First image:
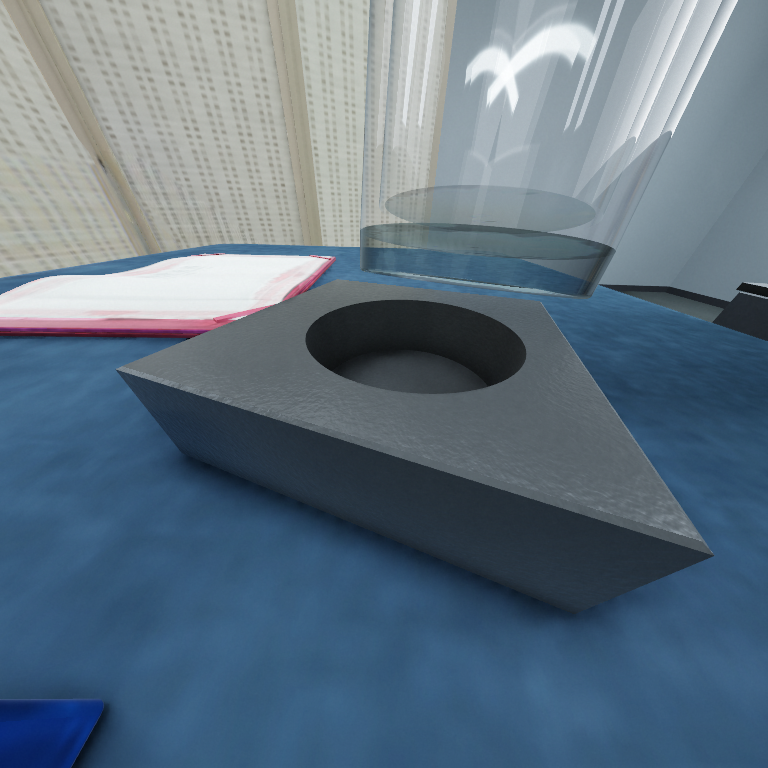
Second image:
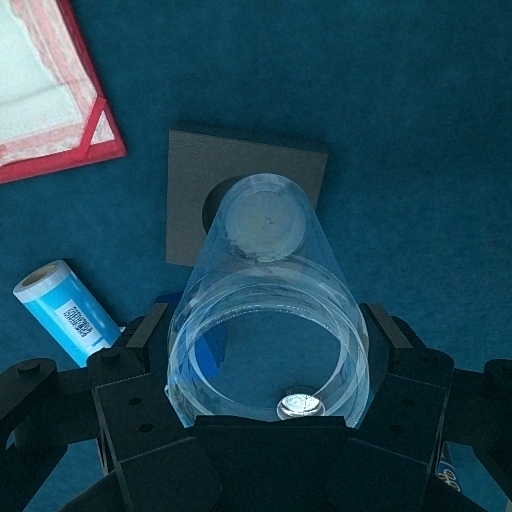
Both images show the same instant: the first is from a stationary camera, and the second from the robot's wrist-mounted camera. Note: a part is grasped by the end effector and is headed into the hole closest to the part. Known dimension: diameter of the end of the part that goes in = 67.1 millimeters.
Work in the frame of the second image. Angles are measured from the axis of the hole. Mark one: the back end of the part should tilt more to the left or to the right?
left

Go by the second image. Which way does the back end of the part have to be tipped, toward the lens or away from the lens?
Away from the lens

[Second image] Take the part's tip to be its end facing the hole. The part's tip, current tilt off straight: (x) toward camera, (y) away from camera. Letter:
y

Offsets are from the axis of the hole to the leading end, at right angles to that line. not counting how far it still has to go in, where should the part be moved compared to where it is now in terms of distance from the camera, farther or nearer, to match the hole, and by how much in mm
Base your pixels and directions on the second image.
farther, 9.9 mm

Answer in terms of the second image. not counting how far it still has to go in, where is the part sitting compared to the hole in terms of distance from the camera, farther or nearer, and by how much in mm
nearer, 9.9 mm

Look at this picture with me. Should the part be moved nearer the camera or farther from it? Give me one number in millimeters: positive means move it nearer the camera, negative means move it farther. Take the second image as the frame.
-9.9 mm

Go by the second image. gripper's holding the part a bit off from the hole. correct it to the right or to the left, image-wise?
to the left

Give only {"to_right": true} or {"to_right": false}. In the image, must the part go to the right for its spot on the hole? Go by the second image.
{"to_right": false}

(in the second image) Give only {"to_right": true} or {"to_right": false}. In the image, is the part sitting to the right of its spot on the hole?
{"to_right": true}
